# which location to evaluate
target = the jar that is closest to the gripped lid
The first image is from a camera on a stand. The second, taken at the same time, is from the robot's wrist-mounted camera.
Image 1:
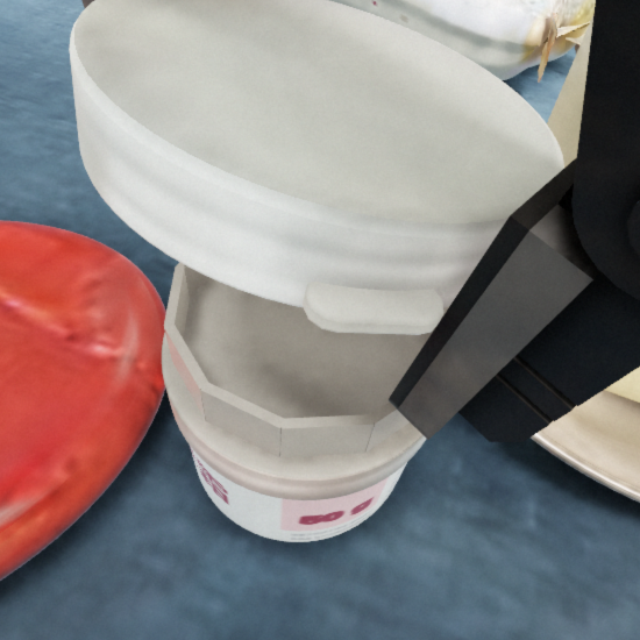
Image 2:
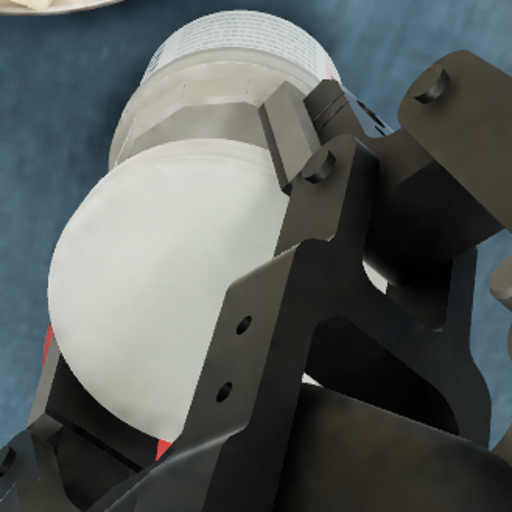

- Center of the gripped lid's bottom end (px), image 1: [323, 156]
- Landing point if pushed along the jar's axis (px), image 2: [224, 210]
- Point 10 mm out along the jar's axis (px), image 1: [323, 248]
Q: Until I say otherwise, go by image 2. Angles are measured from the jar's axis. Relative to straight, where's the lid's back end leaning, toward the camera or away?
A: It's leaning toward the camera.
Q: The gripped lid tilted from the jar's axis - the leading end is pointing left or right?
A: Right
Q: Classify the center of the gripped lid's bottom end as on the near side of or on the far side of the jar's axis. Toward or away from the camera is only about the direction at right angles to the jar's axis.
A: Far side
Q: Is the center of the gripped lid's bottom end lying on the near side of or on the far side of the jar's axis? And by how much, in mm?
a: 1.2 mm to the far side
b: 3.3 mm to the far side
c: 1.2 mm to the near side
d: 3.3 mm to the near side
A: a
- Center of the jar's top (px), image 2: [226, 205]
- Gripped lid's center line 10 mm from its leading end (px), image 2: [205, 311]
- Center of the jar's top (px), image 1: [318, 293]
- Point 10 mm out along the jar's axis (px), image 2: [222, 232]
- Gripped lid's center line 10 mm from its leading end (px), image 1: [343, 77]
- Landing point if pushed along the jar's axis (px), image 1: [310, 291]
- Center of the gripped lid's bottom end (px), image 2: [213, 284]
